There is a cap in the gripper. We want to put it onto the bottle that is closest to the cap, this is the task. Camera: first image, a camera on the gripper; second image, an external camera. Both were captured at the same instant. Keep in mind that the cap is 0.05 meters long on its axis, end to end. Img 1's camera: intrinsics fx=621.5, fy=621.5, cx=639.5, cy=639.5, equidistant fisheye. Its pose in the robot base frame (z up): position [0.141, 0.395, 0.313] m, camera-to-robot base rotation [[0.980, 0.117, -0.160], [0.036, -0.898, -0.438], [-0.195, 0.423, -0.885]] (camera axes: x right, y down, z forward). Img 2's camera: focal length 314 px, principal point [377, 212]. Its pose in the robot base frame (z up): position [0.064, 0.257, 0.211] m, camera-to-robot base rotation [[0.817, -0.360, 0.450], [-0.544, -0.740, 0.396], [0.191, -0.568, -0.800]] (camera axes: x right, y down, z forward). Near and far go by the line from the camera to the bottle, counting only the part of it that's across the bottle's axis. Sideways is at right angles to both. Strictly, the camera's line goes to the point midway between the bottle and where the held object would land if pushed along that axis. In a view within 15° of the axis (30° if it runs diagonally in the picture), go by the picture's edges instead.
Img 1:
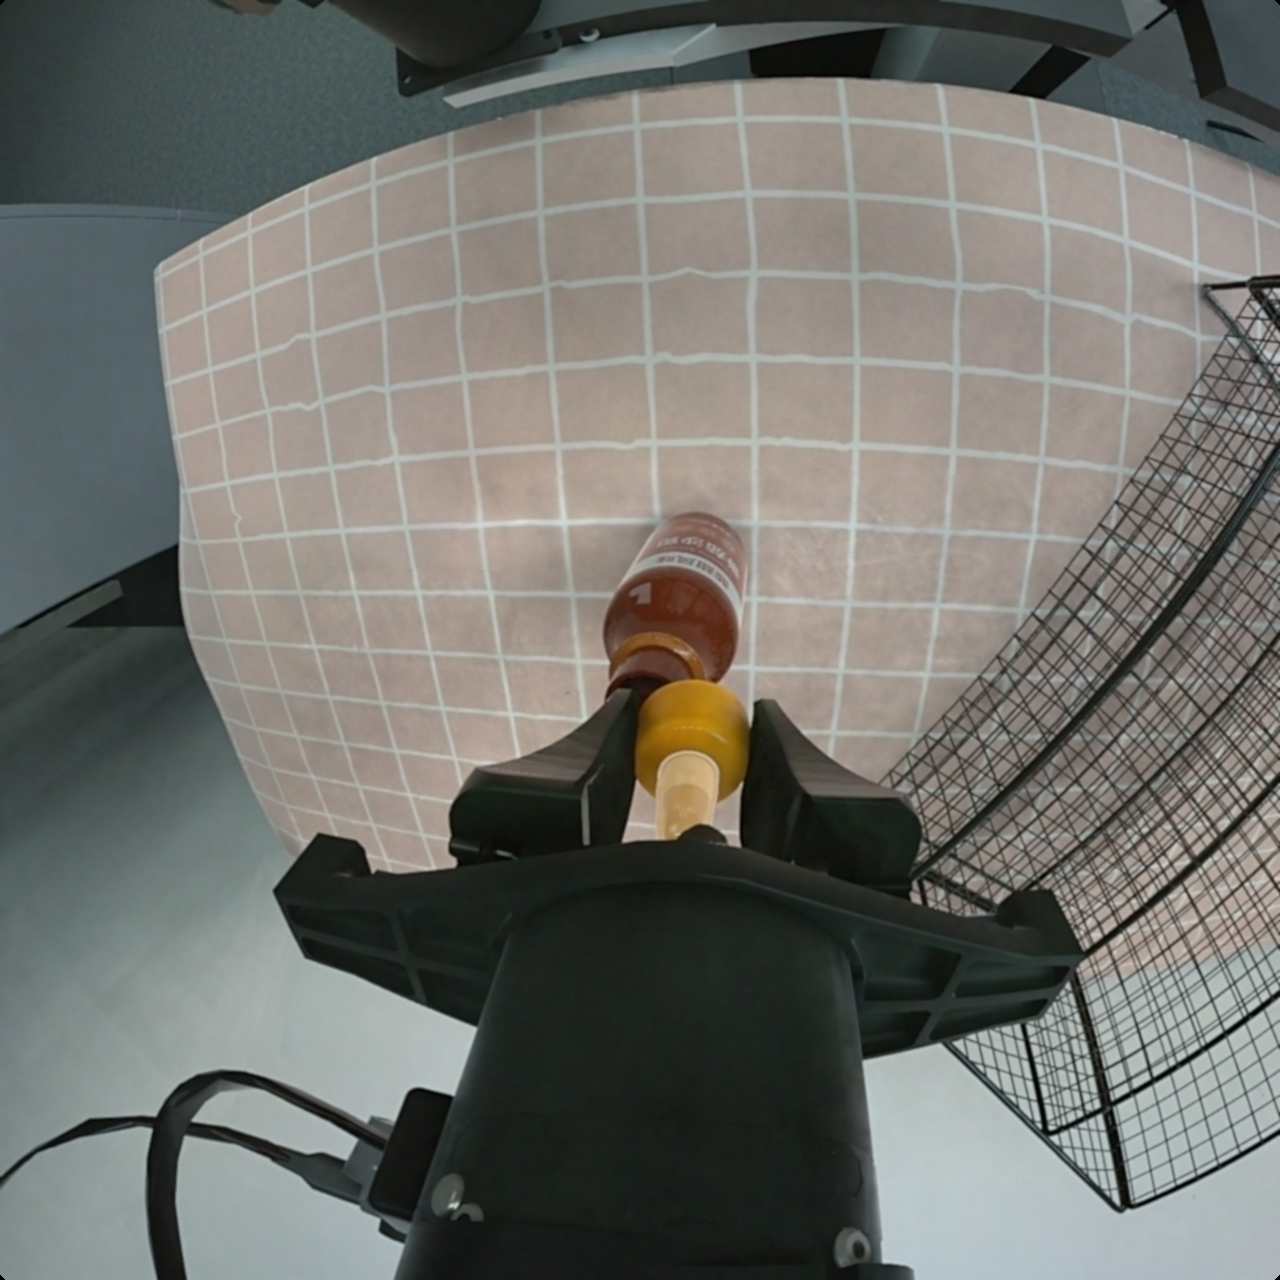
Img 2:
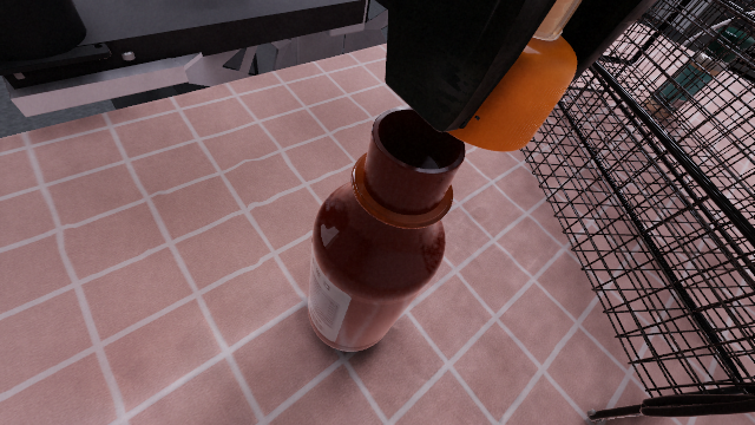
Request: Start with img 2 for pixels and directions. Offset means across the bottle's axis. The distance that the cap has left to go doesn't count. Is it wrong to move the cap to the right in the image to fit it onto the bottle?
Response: Yes

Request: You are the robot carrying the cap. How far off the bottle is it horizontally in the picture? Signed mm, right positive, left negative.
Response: +9.5 mm

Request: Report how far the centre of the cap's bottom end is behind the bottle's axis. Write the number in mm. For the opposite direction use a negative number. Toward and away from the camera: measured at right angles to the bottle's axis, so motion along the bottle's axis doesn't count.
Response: 12.0

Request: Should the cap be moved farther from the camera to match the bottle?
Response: No

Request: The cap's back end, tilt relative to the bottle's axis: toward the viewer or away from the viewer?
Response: Away

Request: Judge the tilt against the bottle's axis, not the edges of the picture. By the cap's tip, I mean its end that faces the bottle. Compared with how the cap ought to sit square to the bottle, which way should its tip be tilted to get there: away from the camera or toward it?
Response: Away from the camera

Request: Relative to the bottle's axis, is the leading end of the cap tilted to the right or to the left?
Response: Left

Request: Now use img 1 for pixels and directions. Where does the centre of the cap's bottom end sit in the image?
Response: [693, 728]

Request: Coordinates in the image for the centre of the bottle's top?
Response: [644, 707]

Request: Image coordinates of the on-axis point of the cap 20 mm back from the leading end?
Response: [690, 771]

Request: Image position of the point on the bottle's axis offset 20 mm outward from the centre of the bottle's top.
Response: [630, 746]

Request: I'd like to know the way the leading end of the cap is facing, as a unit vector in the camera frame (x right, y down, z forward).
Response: [0.11, -0.44, 0.89]

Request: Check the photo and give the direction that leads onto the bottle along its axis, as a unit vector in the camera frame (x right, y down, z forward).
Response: [0.19, -0.42, 0.88]

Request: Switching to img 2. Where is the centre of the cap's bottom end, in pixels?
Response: [473, 110]

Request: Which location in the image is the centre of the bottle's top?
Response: [420, 137]

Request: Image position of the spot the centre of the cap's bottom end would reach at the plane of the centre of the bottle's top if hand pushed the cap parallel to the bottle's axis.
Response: [464, 126]

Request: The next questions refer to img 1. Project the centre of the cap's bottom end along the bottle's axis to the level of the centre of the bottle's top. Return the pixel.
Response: [695, 718]
